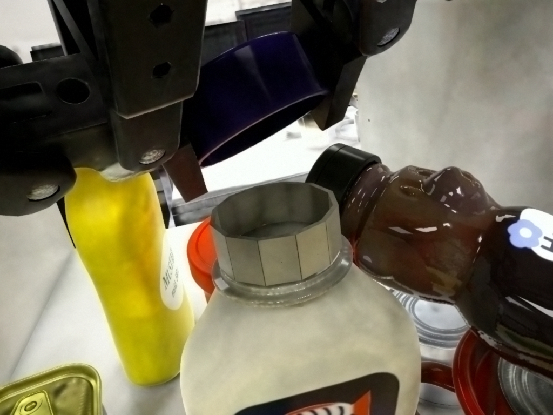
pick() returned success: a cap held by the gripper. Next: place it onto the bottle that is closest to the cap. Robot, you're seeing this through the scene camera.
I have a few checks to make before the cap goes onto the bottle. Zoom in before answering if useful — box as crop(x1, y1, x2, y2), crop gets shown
crop(140, 10, 420, 290)
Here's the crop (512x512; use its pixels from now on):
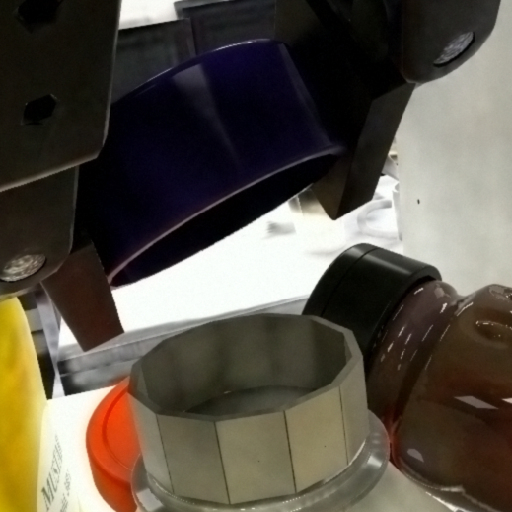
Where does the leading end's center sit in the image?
(224, 225)
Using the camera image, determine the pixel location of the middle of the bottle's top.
(243, 359)
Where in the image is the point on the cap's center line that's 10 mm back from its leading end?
(191, 162)
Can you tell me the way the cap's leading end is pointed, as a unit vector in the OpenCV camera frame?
[0.48, 0.88, 0.04]
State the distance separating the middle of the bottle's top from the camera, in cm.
12.0 cm
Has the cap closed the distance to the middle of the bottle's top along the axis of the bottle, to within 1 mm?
no
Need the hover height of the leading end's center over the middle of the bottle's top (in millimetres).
19.7
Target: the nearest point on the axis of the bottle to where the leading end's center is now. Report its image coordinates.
(222, 232)
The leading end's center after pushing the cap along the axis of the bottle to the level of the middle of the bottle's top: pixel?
(245, 349)
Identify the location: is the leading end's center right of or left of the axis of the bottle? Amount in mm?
0.5 mm right
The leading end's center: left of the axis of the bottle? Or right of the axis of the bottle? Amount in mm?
0.5 mm right
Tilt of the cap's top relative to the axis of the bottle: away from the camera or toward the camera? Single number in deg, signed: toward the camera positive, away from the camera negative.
-23.0
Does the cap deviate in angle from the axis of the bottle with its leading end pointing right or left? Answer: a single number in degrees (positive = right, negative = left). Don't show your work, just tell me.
+19.1
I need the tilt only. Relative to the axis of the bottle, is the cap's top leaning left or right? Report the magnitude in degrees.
19.1° left
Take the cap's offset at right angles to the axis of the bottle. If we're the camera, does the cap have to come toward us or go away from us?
toward us
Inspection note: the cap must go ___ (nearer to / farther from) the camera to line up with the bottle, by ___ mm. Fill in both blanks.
Nearer to, 3.5 mm
